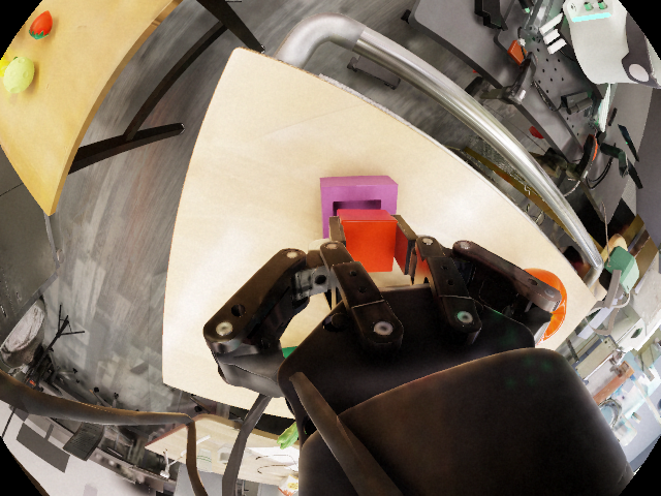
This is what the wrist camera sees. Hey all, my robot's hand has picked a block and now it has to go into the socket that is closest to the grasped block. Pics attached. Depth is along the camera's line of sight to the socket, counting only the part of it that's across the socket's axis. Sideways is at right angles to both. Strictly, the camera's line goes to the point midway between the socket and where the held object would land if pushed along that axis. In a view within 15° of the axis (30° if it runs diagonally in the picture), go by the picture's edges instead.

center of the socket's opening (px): [357, 223]
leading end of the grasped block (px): [360, 232]
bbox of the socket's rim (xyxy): [332, 199, 381, 245]
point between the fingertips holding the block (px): [363, 230]
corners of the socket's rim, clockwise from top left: [332, 201], [381, 199], [378, 242], [333, 245]
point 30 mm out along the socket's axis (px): [365, 243]
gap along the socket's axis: 11.0 mm
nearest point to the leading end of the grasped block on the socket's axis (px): [359, 229]
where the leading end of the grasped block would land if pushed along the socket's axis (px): [357, 225]
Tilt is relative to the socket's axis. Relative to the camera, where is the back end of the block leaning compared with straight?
Toward the camera
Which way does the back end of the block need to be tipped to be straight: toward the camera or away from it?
The back end needs to be tipped away from the camera.
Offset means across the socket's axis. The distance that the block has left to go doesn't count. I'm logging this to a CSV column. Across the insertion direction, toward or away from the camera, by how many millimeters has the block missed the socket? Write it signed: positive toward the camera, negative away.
-2.4
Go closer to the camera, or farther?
Closer.
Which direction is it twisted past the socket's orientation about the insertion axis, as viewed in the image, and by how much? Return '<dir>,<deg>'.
clockwise,3
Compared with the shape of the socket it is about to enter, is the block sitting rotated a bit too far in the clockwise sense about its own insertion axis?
Yes
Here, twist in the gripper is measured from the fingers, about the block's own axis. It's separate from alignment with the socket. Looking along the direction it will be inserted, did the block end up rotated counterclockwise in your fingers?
No
